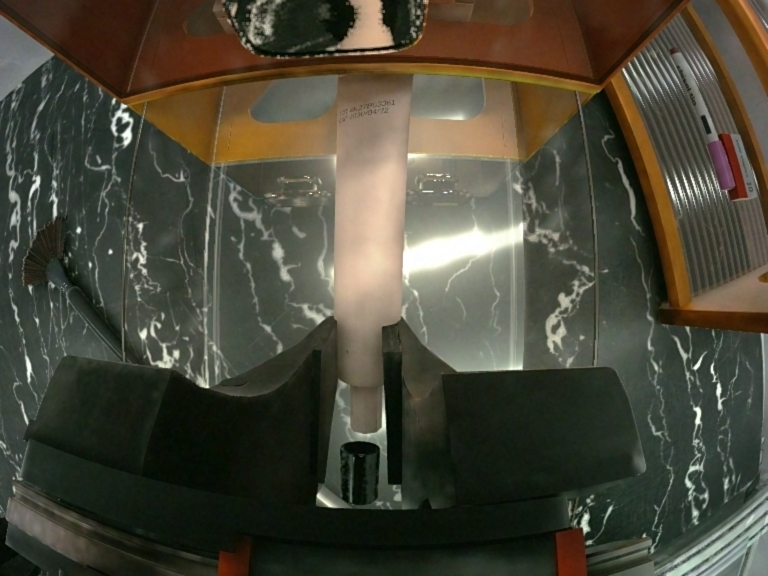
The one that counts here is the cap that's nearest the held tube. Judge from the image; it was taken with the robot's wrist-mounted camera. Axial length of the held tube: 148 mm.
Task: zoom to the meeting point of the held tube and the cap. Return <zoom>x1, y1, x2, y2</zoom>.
<zoom>250, 310, 430, 490</zoom>
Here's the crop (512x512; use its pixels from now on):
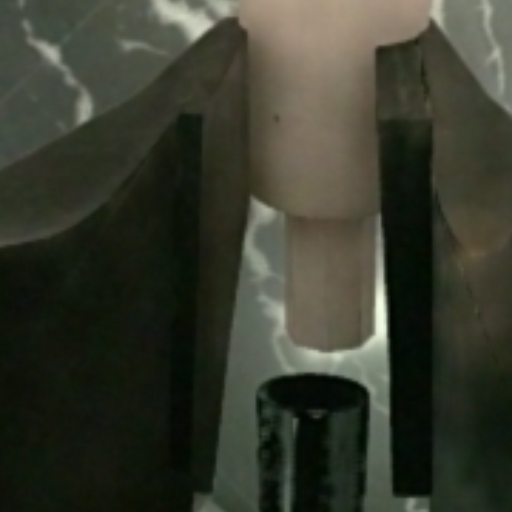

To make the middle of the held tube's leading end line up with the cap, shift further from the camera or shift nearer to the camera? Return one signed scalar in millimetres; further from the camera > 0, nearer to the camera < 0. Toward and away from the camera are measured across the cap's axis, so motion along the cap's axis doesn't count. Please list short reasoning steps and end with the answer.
Leading end at [329, 332], cap at [313, 392]
Gap along the axis ≈ 10.6 mm
Pushed straight in, it lands at [328, 397]
Its miss has a component of 4.9 px nearer to the camera
Scale that way ≈ 2.43 px/mm
Offset = 4.9 / 2.43 = 2.0 mm
So: 2.0

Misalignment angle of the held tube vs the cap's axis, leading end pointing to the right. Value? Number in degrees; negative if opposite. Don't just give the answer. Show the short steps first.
Leading end at [329, 332]
30 mm back along its center line: [331, 141]
If it were straight, that would be at [334, 134]
The difference has a component of 3.2 px to the left
At about 7.09 px/mm, that's 3.2 / 7.09 = 0.5 mm
Its tail end leans asin(0.5 / 30) = 1° that way, so its leading end points to the right
So: 1

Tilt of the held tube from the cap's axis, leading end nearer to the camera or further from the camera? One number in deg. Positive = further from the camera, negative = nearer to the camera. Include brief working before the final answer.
If it were straight, the held tube would be seen about 71° from end-on
It's seen about 62° from end-on
Its tail end leans 71 - 62 = 9° nearer to the camera, so its leading end points further from the camera
So: 9

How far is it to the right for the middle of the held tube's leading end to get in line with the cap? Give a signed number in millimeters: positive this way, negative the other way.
-2.3

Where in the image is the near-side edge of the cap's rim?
[312, 410]

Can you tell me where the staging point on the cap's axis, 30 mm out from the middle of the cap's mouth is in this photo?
[317, 202]

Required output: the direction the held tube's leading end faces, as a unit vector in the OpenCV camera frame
[-0.02, 0.99, 0.11]

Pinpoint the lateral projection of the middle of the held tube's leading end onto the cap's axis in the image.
[314, 327]
